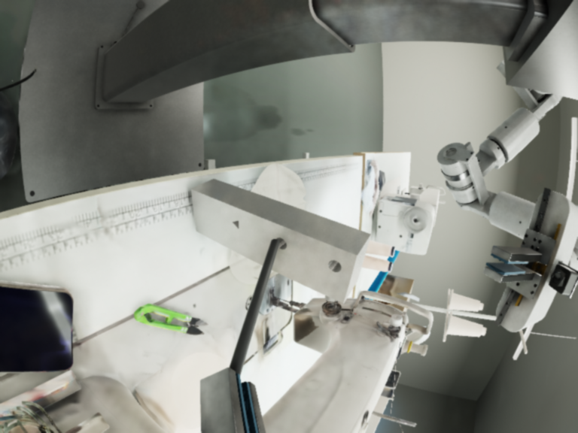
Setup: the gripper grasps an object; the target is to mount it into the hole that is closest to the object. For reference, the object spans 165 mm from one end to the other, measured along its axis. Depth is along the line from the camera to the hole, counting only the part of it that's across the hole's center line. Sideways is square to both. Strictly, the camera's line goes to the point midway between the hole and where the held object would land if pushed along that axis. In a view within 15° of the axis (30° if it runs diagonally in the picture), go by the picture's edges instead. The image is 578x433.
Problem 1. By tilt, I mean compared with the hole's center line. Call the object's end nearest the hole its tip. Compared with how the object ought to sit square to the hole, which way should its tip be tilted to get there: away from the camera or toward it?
Toward it
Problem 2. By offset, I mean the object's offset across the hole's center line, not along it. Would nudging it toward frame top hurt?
Yes
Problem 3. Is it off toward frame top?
Yes
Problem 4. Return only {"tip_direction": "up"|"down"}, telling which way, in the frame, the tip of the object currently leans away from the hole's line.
{"tip_direction": "up"}
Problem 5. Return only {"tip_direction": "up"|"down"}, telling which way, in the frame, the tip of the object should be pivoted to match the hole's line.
{"tip_direction": "down"}
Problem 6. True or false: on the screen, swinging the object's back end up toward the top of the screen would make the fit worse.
False
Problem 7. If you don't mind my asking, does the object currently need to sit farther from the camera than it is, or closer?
closer
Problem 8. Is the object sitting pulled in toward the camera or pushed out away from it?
Pushed out away from the camera, 1.8 mm.
